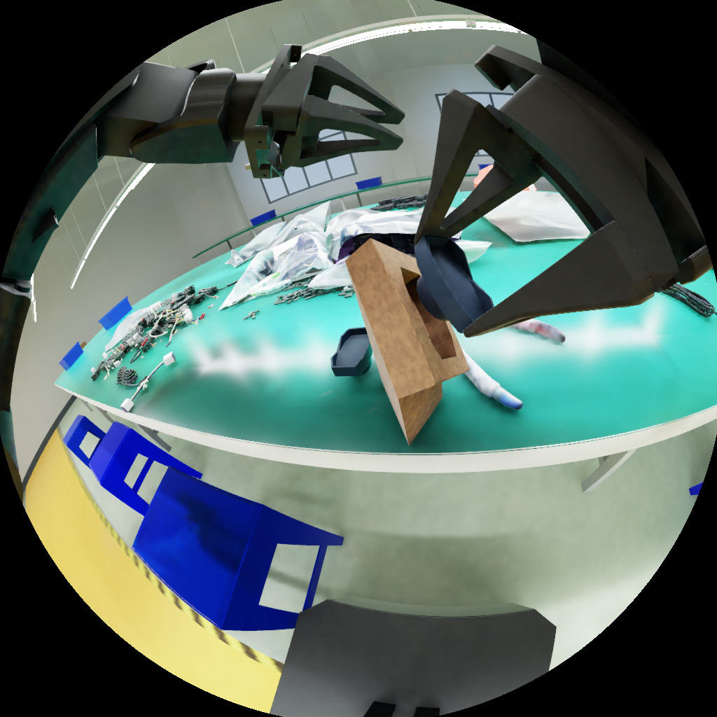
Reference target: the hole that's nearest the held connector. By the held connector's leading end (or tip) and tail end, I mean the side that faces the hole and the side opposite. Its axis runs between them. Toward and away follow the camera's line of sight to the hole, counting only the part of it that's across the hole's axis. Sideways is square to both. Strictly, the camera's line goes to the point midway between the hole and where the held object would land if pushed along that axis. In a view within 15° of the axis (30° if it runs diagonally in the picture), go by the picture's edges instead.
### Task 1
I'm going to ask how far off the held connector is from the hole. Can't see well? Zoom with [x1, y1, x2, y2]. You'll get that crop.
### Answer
[360, 230, 550, 420]
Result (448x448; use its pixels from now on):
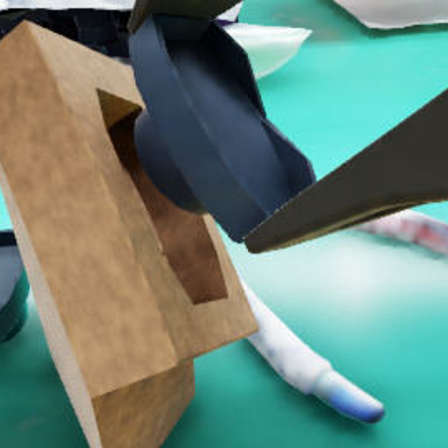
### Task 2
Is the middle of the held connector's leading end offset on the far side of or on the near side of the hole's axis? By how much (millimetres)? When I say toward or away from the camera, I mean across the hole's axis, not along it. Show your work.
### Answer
Leading end at [176, 163], hole at [165, 193]
Gap along the axis ≈ 7.0 mm
Pushed straight in, it lands at [152, 178]
Its miss has a component of 3.5 px to the near side
Scale that way ≈ 1.48 px/mm
Offset = 3.5 / 1.48 = 2.4 mm
=> 2.4 mm to the near side
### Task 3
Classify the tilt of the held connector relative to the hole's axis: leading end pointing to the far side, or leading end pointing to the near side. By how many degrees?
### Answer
22° to the far side
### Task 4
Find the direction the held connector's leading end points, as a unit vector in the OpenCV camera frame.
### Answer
[-0.34, 0.34, 0.88]
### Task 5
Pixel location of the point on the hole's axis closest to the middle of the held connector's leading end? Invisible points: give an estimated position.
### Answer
[189, 179]
